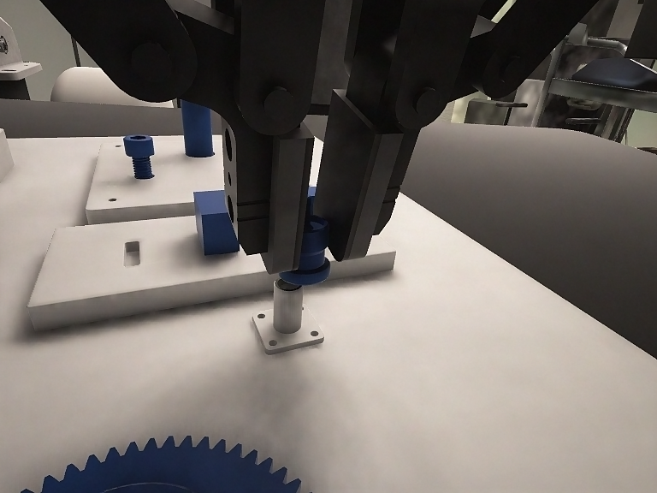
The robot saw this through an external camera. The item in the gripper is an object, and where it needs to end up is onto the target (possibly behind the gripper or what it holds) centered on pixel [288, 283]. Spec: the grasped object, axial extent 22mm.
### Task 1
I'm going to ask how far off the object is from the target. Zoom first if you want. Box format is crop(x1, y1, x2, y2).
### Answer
crop(240, 220, 350, 330)
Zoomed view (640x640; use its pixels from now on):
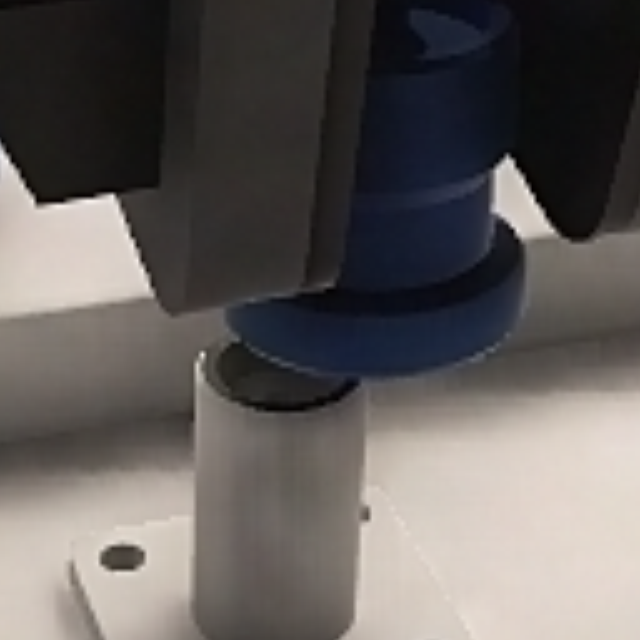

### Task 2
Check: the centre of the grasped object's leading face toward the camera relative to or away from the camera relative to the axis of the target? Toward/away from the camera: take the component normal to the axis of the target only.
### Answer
Away

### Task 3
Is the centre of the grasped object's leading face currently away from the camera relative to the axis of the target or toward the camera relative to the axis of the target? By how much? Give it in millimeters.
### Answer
Away, 1.4 mm

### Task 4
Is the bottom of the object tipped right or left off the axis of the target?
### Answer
Right

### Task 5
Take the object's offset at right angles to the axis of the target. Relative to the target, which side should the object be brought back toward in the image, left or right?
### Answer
Left

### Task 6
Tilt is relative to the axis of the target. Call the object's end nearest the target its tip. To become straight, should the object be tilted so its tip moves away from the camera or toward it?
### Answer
It should be tilted so its tip moves away from the camera.

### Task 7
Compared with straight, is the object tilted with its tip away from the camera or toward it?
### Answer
It's tilted with its tip toward the camera.

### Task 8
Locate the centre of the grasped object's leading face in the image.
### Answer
(373, 308)

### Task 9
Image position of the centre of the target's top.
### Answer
(282, 366)

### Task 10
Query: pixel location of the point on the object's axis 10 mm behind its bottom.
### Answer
(373, 118)

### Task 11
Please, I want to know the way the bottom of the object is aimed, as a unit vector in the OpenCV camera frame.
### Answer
[-0.02, 0.91, 0.41]

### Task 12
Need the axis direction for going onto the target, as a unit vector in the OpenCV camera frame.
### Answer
[-0.08, 0.88, 0.47]

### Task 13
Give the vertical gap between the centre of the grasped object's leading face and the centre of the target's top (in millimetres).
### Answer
2.6 mm

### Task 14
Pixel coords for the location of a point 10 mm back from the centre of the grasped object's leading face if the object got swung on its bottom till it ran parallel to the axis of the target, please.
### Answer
(384, 124)

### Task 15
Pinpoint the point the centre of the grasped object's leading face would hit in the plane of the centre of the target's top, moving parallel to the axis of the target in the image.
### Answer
(371, 353)
